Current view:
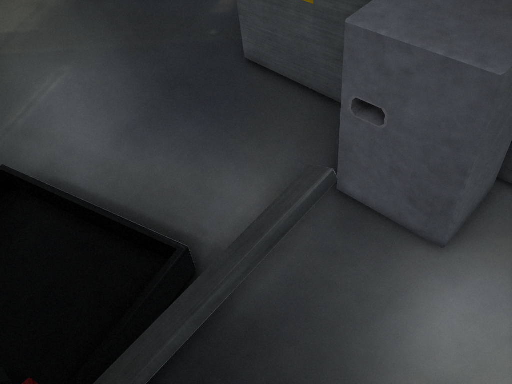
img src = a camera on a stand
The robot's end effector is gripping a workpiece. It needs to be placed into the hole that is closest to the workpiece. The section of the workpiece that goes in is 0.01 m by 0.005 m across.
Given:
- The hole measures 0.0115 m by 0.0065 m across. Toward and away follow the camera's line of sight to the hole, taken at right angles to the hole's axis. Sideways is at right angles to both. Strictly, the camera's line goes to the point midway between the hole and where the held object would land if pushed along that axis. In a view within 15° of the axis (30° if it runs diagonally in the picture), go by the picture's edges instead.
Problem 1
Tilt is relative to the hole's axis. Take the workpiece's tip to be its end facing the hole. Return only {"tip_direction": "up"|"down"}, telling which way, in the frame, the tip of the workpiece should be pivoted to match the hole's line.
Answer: {"tip_direction": "down"}
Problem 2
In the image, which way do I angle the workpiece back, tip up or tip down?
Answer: Tip down
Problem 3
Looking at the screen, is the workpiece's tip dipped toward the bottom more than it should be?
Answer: No
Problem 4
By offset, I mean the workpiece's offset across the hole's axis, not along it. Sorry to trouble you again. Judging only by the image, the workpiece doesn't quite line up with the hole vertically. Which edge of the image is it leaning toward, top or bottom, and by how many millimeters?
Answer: Bottom, 4.3 mm
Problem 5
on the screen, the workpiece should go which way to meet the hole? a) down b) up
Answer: b
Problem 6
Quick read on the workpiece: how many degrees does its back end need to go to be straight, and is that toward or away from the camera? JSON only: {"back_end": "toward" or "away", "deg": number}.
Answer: {"back_end": "toward", "deg": 6.4}
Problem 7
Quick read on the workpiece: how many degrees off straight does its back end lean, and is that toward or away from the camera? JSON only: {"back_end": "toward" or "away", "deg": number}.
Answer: {"back_end": "away", "deg": 6.4}
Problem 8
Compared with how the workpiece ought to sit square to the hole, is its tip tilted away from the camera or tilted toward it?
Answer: Toward it
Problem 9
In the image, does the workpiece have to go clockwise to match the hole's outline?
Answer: Yes.
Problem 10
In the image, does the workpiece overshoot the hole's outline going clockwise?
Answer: No.
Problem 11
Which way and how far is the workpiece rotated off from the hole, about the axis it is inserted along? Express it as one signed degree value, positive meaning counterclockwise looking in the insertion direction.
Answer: +25.0°
